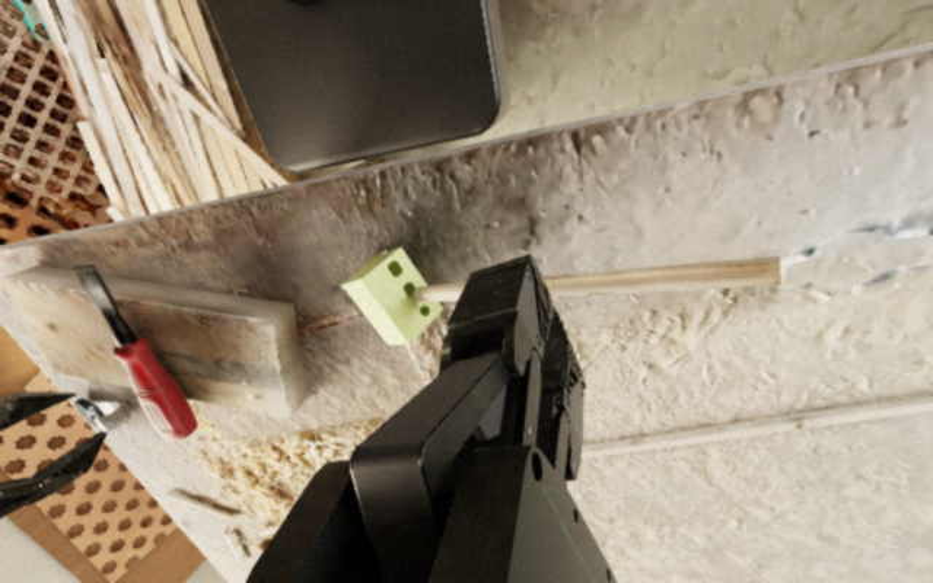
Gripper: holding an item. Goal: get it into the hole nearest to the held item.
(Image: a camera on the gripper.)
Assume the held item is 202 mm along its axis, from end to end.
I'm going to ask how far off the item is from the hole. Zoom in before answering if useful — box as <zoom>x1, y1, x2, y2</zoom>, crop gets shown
<zoom>370, 230, 520, 380</zoom>
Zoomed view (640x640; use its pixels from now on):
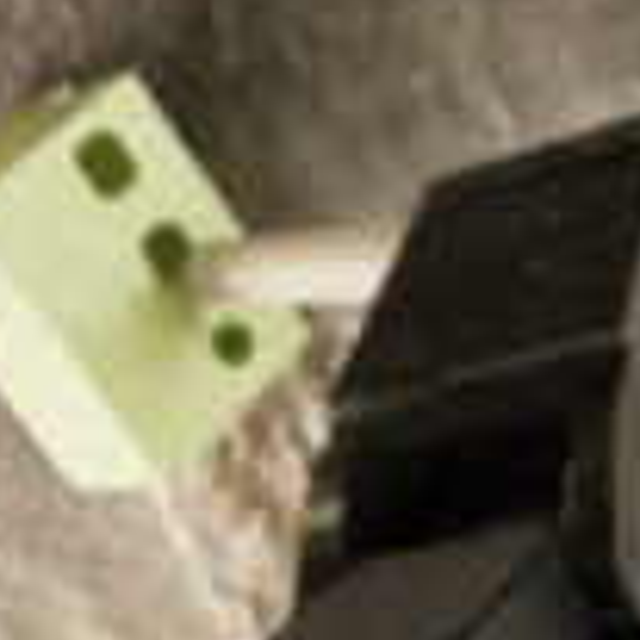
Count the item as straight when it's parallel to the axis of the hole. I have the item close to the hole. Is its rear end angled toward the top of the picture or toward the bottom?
Bottom
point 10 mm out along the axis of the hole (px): [203, 247]
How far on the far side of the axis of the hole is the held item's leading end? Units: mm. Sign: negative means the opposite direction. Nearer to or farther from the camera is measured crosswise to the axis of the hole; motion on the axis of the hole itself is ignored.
2.0
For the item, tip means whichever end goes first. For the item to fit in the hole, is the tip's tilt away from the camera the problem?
No
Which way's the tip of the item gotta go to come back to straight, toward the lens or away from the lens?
Away
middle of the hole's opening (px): [170, 255]
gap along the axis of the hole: 6.5 mm
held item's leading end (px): [207, 273]
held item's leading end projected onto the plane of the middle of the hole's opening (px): [186, 278]
